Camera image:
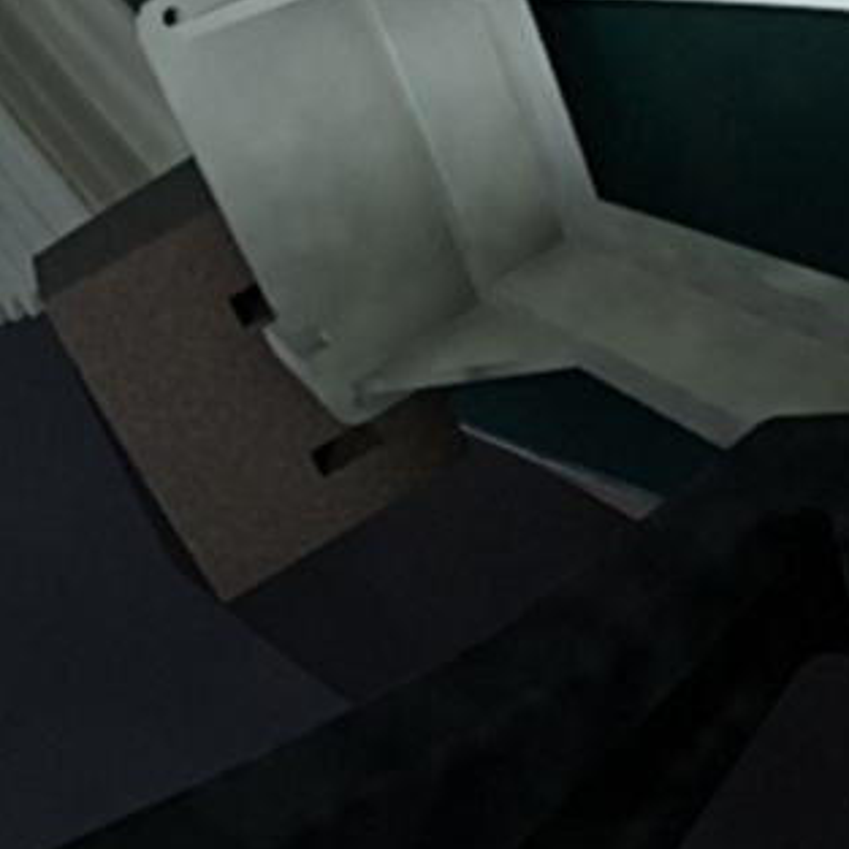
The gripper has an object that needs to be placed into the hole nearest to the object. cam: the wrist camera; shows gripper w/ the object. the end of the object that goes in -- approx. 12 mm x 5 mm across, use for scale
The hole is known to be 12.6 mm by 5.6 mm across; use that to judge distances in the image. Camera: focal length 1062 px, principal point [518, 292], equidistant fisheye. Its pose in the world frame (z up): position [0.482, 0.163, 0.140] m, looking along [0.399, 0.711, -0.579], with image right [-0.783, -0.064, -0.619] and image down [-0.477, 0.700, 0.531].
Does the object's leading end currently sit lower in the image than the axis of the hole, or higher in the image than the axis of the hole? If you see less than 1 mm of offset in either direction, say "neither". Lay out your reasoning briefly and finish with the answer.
Leading end at [303, 320], hole at [271, 293]
Gap along the axis ≈ 5.7 mm
Pushed straight in, it lands at [292, 310]
Its miss has a component of 19.7 px down in the image
Scale that way ≈ 6.33 px/mm
Offset = 19.7 / 6.33 = 3.1 mm
Final answer: lower
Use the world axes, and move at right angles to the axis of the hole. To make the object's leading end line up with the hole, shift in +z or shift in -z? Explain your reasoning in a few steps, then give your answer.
Move right ≈ -3.1 mm, along [-0.45, 0.17, -0.88]
Move down in the image ≈ -3.1 mm, along [-0.35, 0.87, 0.35]
z: -3.1 × -0.88 + -3.1 × 0.35 = 1.6 mm
Final answer: +z
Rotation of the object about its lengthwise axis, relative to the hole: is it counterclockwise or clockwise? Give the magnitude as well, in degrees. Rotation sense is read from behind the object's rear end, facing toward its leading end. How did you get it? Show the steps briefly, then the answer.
Across its leading end, its midline runs from [268, 341] to [337, 300]
Matched to the hole, that would run from [268, 340] to [337, 301]
So it's rolled about 1° counterclockwise
Final answer: counterclockwise, 1°
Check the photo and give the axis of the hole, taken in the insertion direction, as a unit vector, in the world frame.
[0.82, 0.46, -0.33]
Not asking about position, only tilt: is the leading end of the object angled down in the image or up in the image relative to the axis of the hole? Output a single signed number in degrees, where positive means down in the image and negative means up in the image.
-1
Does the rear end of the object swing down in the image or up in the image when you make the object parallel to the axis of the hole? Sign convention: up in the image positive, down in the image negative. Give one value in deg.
+1
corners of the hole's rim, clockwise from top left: [227, 298], [300, 258], [314, 289], [243, 329]
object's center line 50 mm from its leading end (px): [451, 447]
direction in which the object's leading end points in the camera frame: [-0.49, -0.25, 0.83]
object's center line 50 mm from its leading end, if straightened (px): [440, 445]
